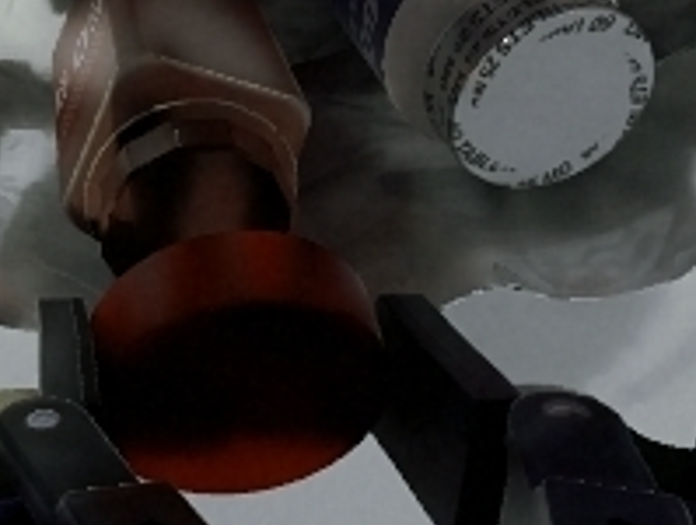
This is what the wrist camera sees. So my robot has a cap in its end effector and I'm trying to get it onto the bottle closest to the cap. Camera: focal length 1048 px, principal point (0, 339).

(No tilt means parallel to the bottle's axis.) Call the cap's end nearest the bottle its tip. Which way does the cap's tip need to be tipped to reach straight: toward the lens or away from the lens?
Away from the lens, by 5.2°.

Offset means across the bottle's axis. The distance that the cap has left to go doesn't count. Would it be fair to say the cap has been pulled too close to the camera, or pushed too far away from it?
pulled

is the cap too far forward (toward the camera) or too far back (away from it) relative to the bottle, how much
too far forward, 8 mm

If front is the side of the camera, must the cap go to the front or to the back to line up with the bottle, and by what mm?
To the back, 8 mm.
